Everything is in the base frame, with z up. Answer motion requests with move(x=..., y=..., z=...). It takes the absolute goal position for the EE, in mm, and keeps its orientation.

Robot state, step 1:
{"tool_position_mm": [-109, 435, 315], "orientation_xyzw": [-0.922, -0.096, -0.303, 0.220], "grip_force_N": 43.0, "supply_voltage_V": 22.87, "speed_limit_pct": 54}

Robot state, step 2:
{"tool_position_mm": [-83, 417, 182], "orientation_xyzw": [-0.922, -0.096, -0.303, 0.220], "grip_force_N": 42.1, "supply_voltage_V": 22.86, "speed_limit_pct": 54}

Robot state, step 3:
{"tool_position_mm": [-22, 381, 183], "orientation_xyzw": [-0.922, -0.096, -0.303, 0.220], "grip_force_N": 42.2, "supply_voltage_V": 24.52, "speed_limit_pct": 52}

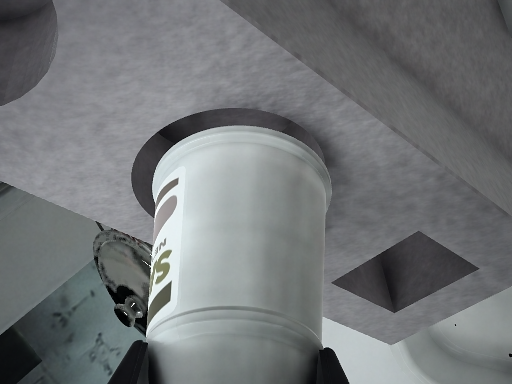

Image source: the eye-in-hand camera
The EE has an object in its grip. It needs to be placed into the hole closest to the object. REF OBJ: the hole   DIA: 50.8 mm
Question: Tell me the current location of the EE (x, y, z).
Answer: [-22, 381, 183]
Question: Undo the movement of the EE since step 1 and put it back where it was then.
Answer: move(x=-109, y=435, z=315)
